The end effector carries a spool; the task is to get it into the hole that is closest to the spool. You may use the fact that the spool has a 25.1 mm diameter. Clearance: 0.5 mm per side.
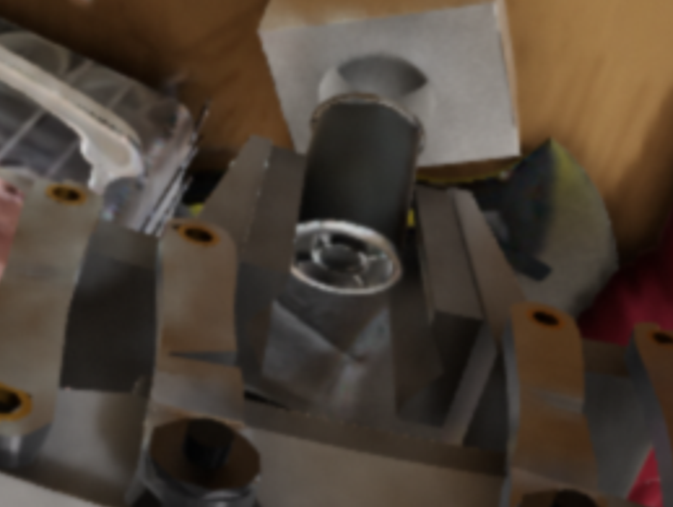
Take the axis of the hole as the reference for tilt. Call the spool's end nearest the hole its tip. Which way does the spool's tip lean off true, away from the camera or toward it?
Toward
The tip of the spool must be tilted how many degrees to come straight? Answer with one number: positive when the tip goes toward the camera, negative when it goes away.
-13°
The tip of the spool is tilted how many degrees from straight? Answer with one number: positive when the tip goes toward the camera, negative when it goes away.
+13°
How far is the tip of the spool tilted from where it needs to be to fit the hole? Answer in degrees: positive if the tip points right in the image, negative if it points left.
+2°
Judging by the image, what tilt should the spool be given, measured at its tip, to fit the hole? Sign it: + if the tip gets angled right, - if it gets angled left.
-2°
